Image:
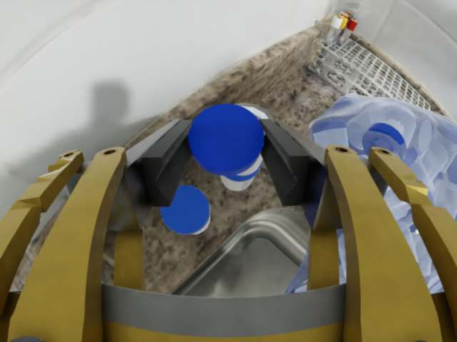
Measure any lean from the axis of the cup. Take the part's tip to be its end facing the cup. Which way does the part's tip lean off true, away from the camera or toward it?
Away

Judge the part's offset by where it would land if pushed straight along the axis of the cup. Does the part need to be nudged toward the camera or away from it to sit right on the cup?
Away from it

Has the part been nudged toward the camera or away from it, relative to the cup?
Toward it

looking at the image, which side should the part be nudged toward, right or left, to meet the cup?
right

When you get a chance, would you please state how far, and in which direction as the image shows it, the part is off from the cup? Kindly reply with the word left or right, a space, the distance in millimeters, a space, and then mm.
left 12.9 mm

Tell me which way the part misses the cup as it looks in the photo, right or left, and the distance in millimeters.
Left, 12.9 millimeters
